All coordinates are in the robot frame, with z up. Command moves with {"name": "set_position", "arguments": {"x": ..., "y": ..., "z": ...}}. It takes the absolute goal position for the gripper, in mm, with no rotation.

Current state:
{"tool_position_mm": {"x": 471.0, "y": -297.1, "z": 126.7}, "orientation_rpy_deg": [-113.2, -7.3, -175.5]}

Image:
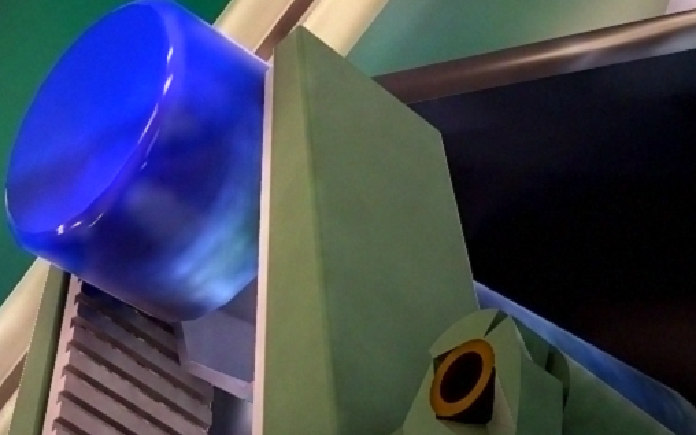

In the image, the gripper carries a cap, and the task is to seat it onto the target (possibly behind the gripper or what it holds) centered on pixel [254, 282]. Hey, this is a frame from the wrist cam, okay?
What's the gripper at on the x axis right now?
471.0 mm
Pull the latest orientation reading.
[-113.2, -7.3, -175.5]
